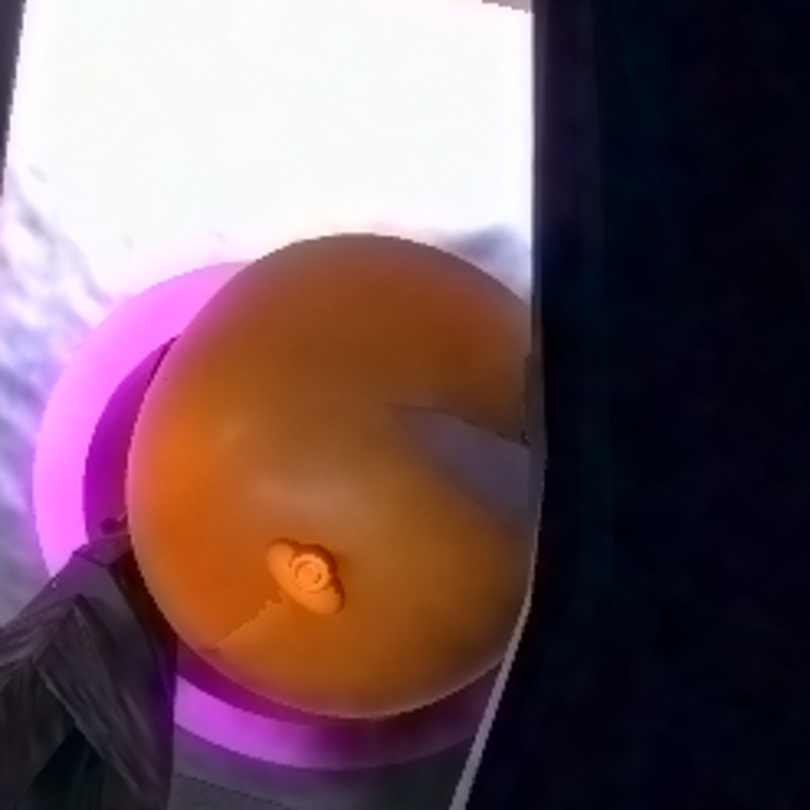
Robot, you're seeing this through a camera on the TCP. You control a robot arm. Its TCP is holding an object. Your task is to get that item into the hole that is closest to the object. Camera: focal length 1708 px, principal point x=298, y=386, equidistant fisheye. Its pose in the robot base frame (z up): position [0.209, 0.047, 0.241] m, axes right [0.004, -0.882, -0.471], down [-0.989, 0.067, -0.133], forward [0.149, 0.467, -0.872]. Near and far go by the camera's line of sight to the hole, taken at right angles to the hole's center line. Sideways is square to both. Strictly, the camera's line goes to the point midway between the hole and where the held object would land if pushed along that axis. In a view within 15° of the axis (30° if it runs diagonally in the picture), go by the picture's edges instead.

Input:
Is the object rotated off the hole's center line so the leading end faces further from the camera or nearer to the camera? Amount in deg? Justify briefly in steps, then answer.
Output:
Leading end at x=382, y=441
30 mm back along its center line: x=313, y=566
If it were straight, that would be at x=312, y=564
The difference has a component of 0.9 px further from the camera
At about 9.77 px/mm, that's 0.9 / 9.77 = 0.1 mm
Its back end leans asin(0.1 / 30) = 0° that way
=> 0°
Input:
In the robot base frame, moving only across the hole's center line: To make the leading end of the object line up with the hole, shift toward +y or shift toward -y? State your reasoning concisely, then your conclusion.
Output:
Move to the right ≈ -3.0 mm, along [-0.51, -0.75, -0.43]
Move further from the camera ≈ 14.6 mm, along [-0.72, 0.64, -0.26]
y: -3.0 × -0.75 + 14.6 × 0.64 = 11.6 mm
=> +y
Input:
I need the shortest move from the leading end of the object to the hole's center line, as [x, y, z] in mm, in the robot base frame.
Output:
[-9.0, 11.6, -2.5]
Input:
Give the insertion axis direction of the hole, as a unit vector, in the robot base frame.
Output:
[0.47, 0.18, -0.86]
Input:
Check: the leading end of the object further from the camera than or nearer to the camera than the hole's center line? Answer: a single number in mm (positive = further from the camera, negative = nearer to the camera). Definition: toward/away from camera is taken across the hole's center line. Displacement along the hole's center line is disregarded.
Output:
-14.6
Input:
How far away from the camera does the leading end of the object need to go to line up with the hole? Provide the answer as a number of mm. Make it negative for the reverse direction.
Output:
14.6
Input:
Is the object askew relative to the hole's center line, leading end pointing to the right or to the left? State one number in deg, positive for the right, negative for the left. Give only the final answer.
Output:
0
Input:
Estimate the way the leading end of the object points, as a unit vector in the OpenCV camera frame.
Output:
[0.25, -0.34, 0.91]
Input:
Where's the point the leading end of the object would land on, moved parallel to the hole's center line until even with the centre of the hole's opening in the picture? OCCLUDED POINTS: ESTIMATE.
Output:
x=383, y=439
